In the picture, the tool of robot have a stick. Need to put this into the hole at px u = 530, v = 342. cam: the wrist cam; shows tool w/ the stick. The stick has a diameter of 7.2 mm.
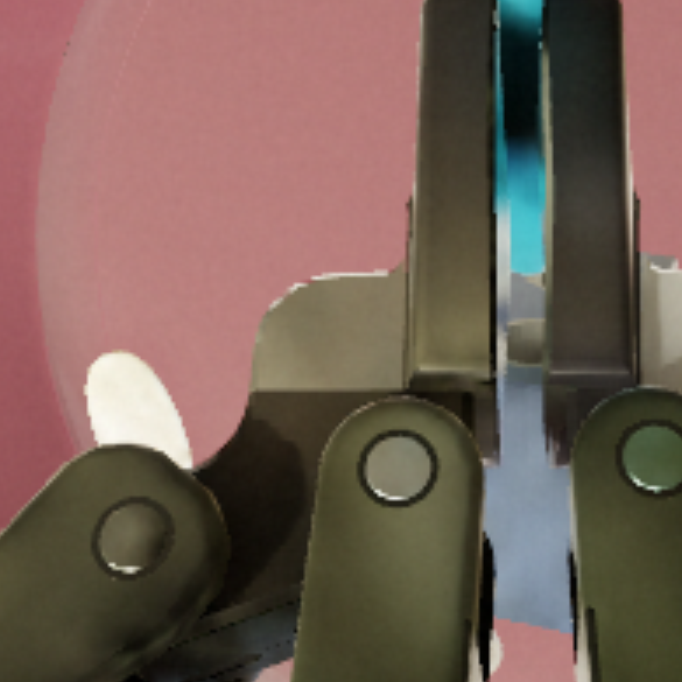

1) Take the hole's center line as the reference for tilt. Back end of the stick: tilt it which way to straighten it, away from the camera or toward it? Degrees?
Away from the camera, 22°
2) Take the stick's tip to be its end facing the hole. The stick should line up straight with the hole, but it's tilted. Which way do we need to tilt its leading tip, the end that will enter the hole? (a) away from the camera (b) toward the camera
b
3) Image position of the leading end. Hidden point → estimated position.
[528, 252]
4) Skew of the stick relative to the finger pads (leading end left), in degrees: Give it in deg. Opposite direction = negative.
0
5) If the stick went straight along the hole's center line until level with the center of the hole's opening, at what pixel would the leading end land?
[529, 310]
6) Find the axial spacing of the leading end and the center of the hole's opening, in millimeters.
7.5 mm
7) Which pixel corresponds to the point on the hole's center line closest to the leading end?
[529, 284]
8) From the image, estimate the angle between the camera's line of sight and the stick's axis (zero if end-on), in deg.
37°
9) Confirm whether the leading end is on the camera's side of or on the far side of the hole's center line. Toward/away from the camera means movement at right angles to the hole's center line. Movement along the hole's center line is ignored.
far side
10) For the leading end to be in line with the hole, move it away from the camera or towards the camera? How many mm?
towards, 6.4 mm
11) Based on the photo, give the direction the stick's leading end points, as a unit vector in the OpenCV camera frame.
[0.05, 0.67, 0.74]
